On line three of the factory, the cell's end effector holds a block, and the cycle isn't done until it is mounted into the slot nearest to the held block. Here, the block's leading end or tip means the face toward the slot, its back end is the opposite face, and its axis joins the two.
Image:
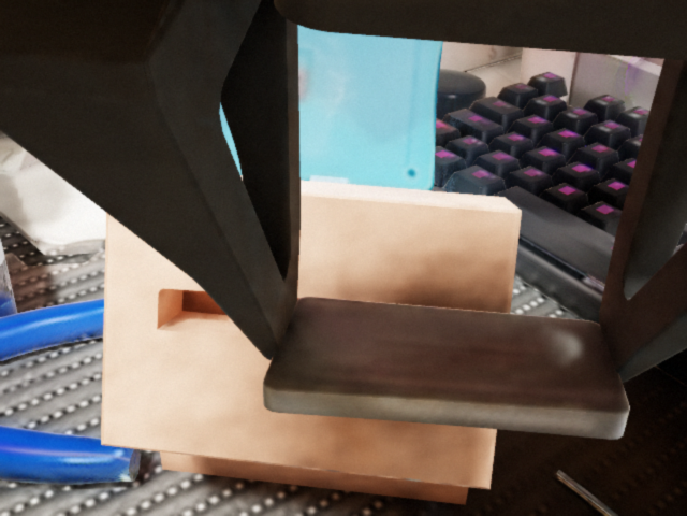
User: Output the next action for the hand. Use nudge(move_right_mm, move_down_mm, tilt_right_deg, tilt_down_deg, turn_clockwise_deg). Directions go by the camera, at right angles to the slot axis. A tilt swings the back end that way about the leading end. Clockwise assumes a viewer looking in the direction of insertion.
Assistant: nudge(-30.6, 6.2, 1, -16, 0)
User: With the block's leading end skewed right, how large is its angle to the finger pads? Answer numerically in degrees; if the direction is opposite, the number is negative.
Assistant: 0
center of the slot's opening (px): (297, 319)
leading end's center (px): (444, 316)
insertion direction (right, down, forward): [0.10, -0.16, 0.98]
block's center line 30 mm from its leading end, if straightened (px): (450, 364)
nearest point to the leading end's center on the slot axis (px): (280, 344)
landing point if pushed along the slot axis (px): (441, 294)
